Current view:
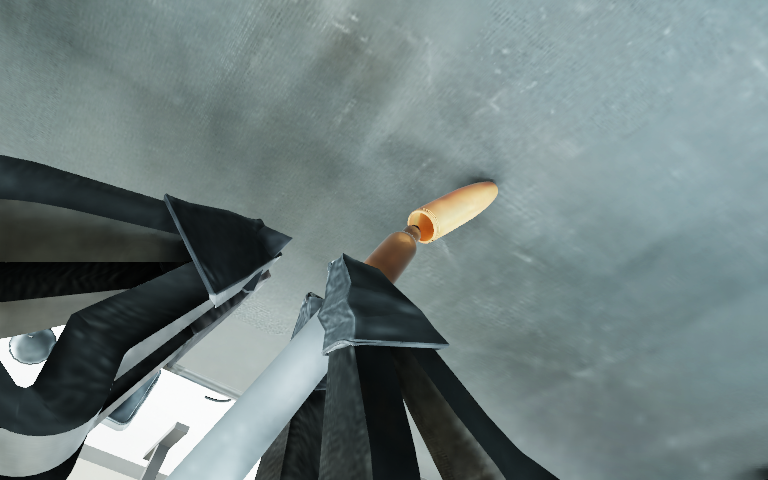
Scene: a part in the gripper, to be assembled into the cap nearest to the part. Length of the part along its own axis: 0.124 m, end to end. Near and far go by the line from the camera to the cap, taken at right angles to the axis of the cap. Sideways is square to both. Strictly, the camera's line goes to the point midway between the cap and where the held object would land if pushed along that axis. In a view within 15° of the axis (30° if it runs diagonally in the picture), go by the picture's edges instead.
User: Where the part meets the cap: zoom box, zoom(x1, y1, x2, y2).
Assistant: zoom(340, 150, 480, 290)
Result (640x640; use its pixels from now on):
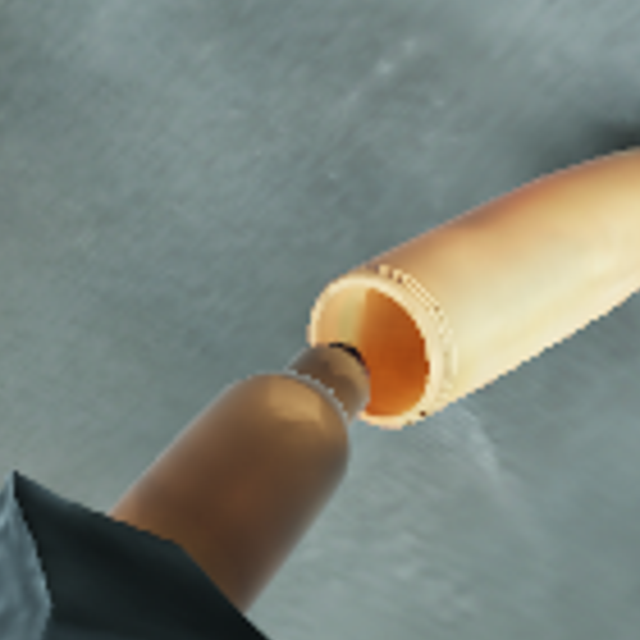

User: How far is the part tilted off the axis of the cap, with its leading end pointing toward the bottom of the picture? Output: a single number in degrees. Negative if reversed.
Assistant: -13

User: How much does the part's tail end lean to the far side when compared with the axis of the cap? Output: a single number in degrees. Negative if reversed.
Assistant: -8

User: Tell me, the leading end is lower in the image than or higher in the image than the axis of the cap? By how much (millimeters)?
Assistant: higher, 0.6 mm

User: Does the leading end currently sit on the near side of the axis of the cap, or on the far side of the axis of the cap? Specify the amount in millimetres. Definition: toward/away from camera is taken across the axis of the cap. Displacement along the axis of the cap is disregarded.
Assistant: near side, 5.5 mm

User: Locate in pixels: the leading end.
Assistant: (354, 353)

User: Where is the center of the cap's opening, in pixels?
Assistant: (371, 352)

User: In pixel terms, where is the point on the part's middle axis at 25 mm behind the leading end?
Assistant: (213, 520)

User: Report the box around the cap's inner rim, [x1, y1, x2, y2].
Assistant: [315, 285, 429, 418]

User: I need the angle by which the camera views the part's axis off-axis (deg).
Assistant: 36°

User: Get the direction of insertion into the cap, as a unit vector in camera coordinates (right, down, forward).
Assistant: [0.64, -0.33, 0.69]

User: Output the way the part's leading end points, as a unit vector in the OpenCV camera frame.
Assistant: [0.43, -0.47, 0.77]

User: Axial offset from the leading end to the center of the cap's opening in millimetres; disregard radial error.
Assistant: 7.9 mm

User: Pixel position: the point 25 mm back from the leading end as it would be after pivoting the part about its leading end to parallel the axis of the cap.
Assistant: (135, 469)

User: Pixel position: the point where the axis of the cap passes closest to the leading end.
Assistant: (311, 384)

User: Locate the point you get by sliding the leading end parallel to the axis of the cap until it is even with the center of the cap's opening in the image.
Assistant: (414, 320)
